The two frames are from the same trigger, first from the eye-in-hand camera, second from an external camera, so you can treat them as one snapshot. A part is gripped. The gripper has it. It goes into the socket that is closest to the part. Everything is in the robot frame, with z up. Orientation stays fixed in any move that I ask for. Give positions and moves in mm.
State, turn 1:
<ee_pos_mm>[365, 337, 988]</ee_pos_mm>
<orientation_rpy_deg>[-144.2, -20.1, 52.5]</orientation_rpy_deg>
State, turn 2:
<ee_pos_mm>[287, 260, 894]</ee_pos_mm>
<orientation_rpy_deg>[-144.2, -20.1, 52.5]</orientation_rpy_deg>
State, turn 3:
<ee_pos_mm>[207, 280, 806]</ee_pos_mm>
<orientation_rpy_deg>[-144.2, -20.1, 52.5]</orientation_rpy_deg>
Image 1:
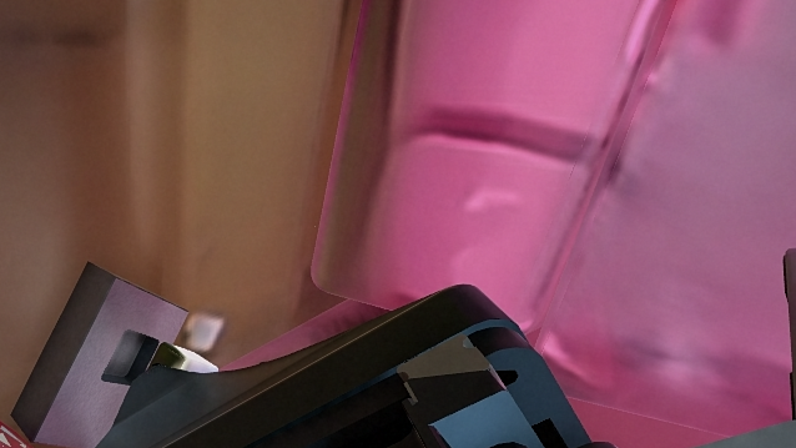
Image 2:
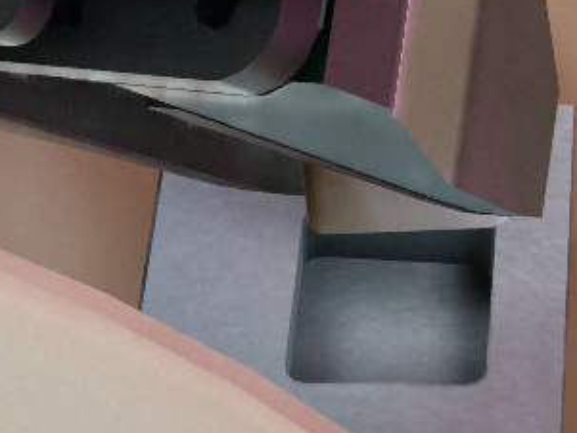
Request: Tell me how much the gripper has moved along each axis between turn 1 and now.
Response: [-158, -57, -182]
